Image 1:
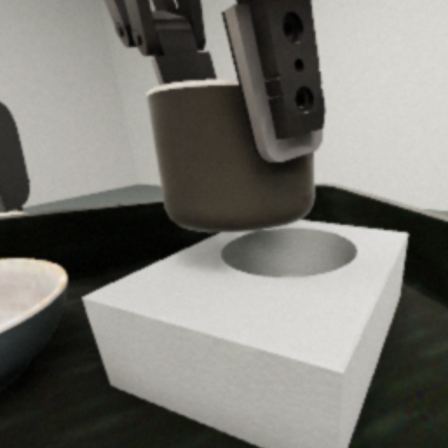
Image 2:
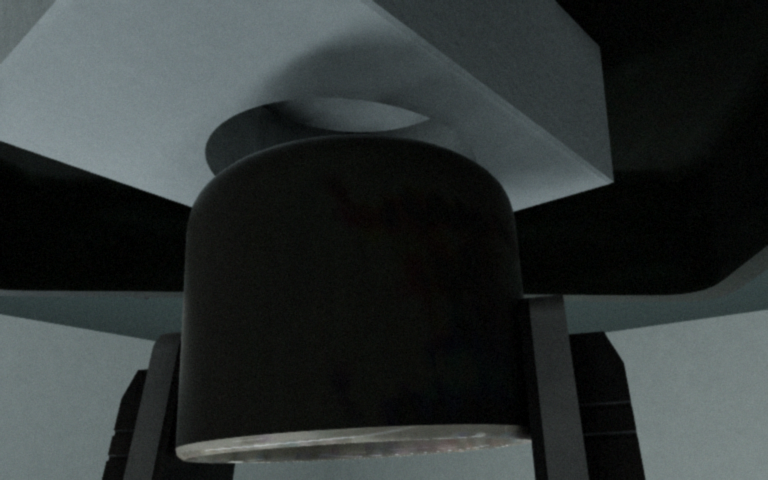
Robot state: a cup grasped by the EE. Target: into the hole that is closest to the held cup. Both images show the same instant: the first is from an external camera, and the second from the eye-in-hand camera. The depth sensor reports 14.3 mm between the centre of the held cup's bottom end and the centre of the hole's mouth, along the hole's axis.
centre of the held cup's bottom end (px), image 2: (352, 199)
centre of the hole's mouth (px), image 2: (343, 172)
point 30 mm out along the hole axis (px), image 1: (288, 176)
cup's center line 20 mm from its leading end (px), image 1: (239, 166)
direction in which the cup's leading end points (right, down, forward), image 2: [-0.05, -0.94, 0.35]
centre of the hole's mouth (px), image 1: (290, 248)
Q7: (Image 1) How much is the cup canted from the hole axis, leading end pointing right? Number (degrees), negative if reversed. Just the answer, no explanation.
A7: 1
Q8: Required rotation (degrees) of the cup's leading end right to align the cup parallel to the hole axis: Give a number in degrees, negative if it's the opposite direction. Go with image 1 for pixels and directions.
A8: -1
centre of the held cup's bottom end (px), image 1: (244, 218)
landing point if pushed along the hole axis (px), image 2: (355, 130)
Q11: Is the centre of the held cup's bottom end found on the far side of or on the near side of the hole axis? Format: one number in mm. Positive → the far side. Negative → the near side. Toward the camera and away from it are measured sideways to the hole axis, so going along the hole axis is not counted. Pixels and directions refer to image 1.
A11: -1.7
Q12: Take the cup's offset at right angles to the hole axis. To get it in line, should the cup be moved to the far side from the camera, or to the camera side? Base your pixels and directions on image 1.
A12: To the far side from the camera, 1.7 mm.
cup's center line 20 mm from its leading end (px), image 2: (356, 304)
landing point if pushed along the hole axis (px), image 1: (247, 251)
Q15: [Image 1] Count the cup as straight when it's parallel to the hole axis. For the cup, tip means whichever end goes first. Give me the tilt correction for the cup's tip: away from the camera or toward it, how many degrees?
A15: Away from the camera, 4°
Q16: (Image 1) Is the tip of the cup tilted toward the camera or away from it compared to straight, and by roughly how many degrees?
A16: Toward the camera, 4°
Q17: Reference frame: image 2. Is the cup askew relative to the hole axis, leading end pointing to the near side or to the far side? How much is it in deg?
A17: 0°
